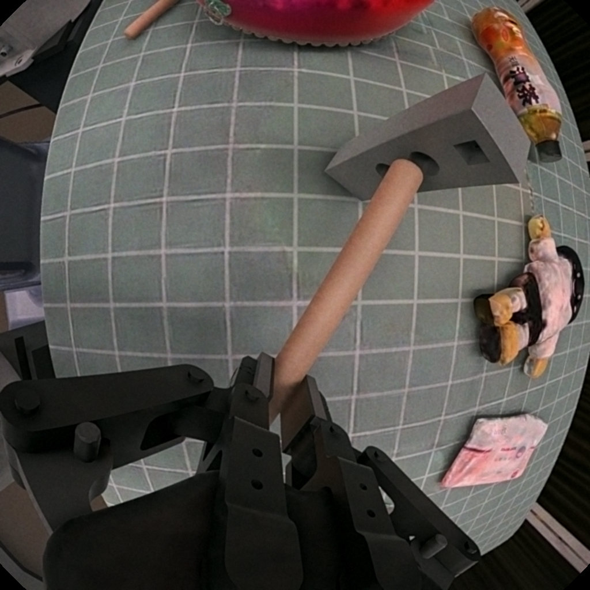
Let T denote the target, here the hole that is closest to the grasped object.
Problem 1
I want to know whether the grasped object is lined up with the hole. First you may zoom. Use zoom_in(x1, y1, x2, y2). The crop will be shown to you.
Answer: zoom_in(350, 110, 490, 250)
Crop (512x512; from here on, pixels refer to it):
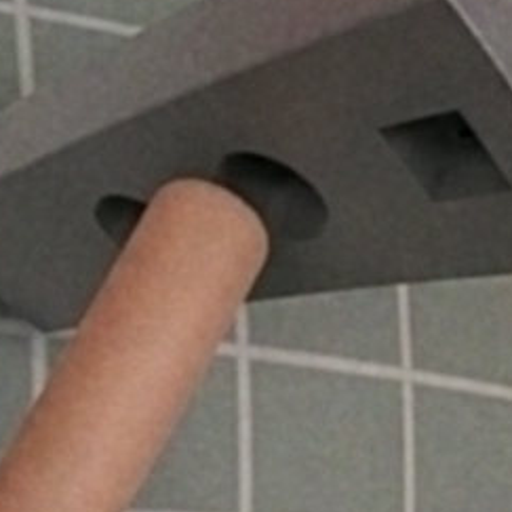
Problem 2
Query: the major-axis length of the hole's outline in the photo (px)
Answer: 129 px
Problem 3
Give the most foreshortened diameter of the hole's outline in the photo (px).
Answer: 70 px
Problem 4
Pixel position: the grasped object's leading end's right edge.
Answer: (269, 237)
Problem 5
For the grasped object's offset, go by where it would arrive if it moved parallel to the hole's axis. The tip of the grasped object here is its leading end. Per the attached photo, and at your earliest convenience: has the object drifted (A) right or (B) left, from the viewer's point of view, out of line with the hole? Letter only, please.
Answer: B
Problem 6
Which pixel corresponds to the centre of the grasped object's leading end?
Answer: (220, 208)
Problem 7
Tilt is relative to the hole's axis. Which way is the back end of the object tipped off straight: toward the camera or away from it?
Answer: The back end is tipped away from the camera.
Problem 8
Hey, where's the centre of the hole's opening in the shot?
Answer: (270, 197)
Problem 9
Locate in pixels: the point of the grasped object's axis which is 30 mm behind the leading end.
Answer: (112, 400)
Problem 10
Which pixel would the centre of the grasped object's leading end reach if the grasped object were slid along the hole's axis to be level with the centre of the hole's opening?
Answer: (238, 177)
